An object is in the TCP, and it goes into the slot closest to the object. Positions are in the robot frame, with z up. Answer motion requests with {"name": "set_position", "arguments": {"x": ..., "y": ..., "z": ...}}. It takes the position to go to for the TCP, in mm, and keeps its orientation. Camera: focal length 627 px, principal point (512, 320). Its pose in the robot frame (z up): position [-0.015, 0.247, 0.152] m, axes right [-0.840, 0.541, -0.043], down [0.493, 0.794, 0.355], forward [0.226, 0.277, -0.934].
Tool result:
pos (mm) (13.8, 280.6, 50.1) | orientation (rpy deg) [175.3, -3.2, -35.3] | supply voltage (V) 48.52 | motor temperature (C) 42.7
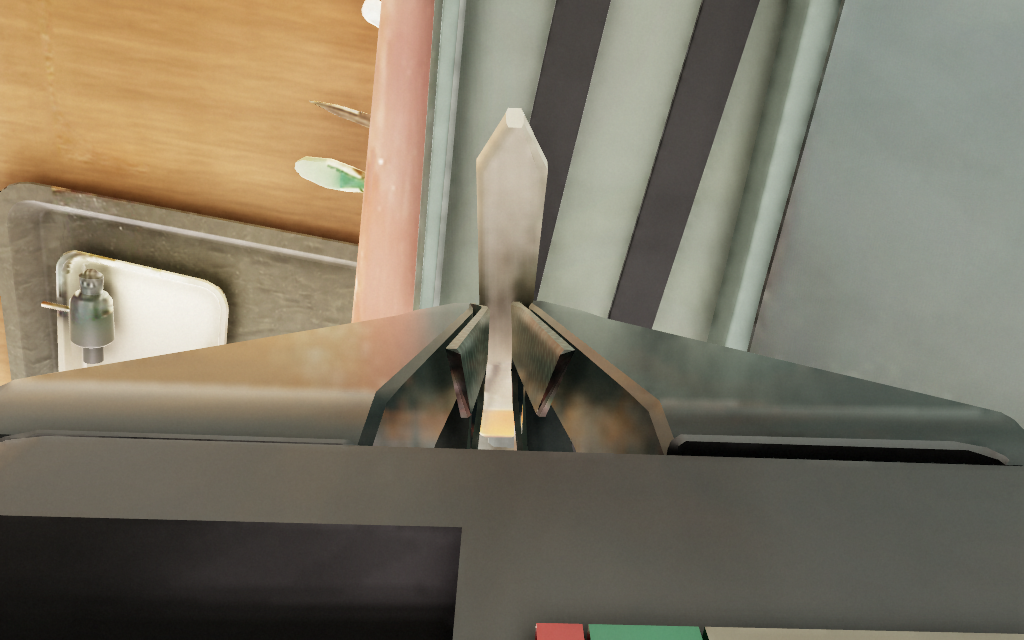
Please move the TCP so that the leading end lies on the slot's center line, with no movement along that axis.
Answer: {"name": "set_position", "arguments": {"x": 11.2, "y": 282.2, "z": 49.6}}
